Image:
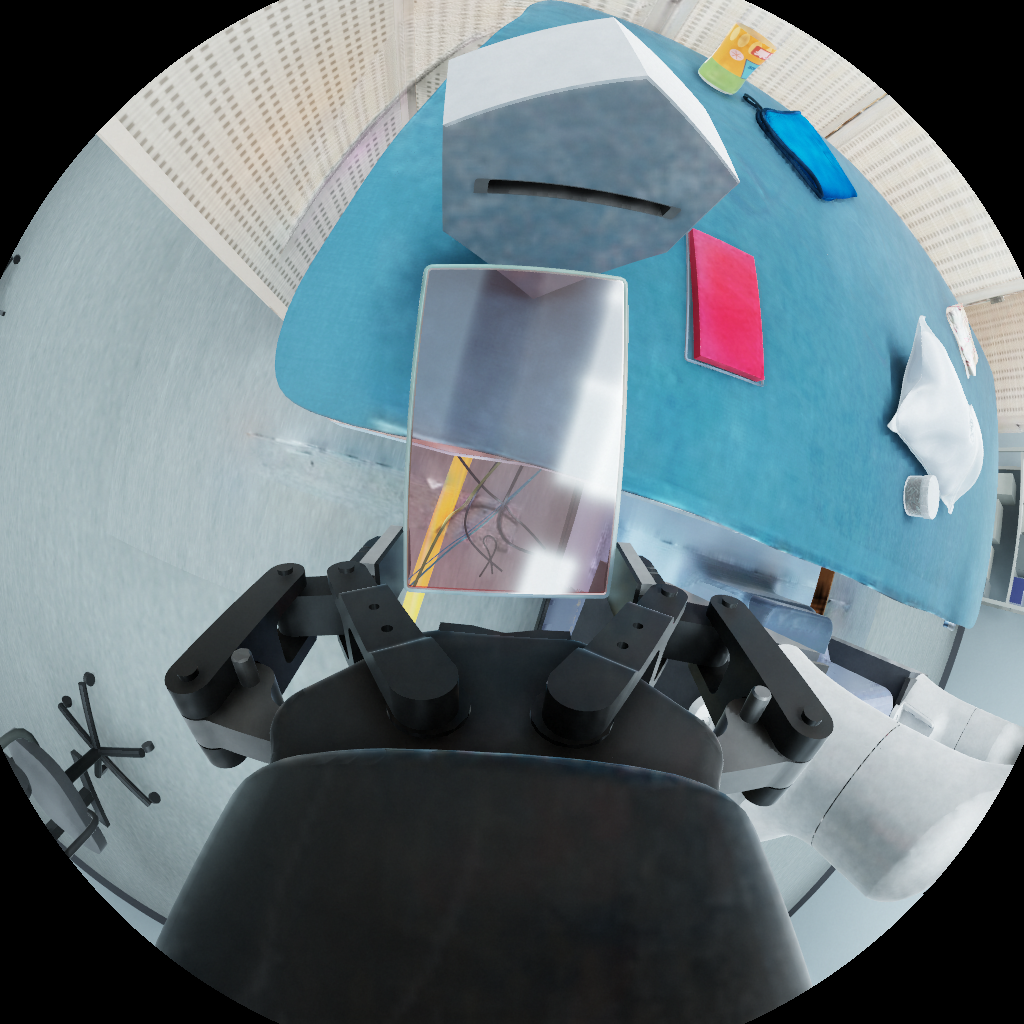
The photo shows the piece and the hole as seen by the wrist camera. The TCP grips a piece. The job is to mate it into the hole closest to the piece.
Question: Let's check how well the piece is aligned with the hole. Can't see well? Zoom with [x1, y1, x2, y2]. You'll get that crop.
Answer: [180, 170, 770, 760]
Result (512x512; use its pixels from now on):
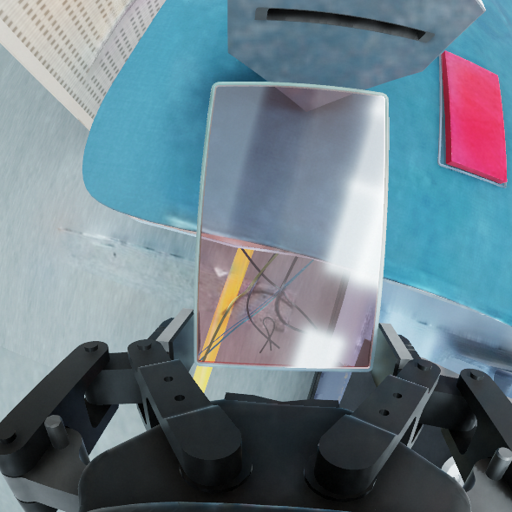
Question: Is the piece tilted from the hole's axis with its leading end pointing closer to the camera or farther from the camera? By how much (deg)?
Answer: Closer, 6 deg
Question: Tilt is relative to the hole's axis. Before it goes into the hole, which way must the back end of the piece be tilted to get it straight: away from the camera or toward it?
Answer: The back end must be tilted 6° toward the camera.
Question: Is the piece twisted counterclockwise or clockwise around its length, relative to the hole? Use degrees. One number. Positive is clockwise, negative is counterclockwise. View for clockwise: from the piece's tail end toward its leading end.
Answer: -9
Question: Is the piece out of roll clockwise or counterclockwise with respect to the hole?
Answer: Counterclockwise
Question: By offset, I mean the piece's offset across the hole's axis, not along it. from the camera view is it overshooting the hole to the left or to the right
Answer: to the left
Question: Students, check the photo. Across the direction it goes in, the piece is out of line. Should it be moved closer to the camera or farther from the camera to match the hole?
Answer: Farther
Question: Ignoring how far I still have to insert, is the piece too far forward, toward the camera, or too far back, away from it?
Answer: It's too far forward.
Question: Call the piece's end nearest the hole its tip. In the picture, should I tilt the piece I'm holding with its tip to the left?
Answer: Yes
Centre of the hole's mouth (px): (350, 21)
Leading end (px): (299, 84)
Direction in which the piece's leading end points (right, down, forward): [0.06, -0.98, -0.19]
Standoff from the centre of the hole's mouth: 39.1 mm
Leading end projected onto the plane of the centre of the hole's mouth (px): (294, 20)
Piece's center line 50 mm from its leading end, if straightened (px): (307, 194)
